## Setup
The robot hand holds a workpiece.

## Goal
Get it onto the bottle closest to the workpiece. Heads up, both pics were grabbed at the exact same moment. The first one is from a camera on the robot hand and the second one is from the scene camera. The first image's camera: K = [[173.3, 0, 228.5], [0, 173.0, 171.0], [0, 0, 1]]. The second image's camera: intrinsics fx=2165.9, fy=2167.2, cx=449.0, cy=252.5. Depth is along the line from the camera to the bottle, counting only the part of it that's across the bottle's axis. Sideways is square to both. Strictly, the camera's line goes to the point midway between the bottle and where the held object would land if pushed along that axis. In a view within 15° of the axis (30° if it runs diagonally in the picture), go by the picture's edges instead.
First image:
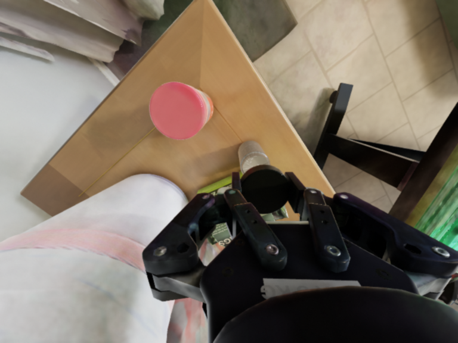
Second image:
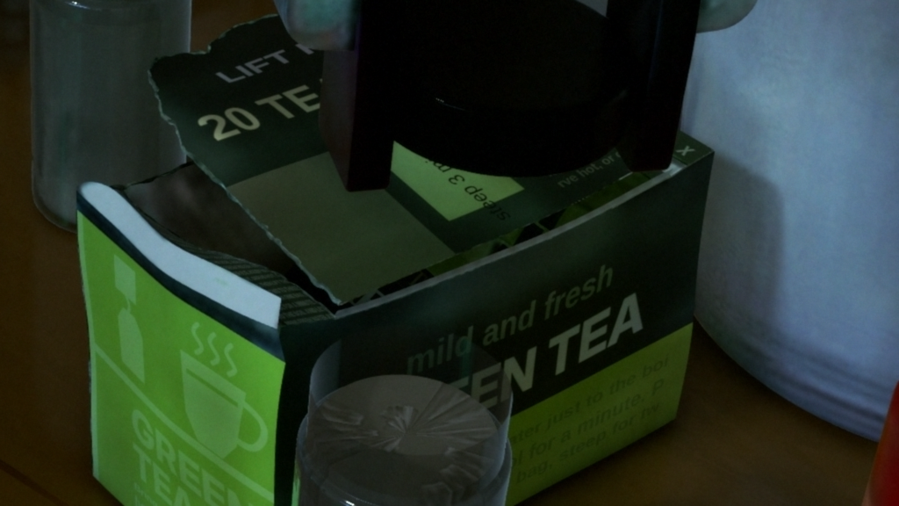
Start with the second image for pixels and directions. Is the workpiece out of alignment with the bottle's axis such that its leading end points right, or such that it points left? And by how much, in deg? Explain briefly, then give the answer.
Leading end at (495, 105)
10 mm back along its center line: (502, 54)
If it were straight, that would be at (502, 55)
The difference has a component of 0.1 px right
At about 5.91 px/mm, that's 0.1 / 5.91 = 0.0 mm
Its rear end leans asin(0.0 / 10) = 0° that way
Answer: 0°

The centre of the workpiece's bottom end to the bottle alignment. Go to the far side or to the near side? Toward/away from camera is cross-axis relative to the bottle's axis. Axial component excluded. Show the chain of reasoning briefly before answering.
The second image: leading end at (495, 105), bottle at (406, 434)
The first image: leading end at (262, 186), bottle at (255, 166)
Let g be the gap along the axis, d the offset away from the second image's camera, and s the offset to the right in the second image
s ≈ 8.8 mm
In the second image it looks 57.7 mm out along the axis: 0.76 g + 0.65 d - 0.01 s = 57.7
In the first image it looks -0.5 mm across the axis (right is positive): -0.67 d - 0.74 s = -0.5
Solving: g = 83.7 mm, d = -9.0 mm
Answer: far side

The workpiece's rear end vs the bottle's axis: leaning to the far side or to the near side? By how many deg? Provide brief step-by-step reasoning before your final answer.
Leading end at (495, 105)
10 mm back along its center line: (502, 54)
If it were straight, that would be at (502, 55)
The difference has a component of 0.1 px to the far side
At about 3.0 px/mm, that's 0.1 / 3.0 = 0.0 mm
Its rear end leans asin(0.0 / 10) = 0° that way
Answer: 0°
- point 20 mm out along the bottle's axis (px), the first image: (257, 172)
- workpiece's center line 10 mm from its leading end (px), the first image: (264, 192)
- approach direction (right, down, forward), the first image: [0.01, -0.38, 0.92]
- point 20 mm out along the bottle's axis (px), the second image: (415, 355)
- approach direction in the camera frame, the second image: [-0.10, 0.81, 0.58]
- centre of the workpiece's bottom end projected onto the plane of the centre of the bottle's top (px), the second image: (447, 470)
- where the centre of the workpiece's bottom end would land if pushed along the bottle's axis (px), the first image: (252, 158)

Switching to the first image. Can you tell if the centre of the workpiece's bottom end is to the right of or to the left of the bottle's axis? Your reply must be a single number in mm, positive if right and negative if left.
-0.5
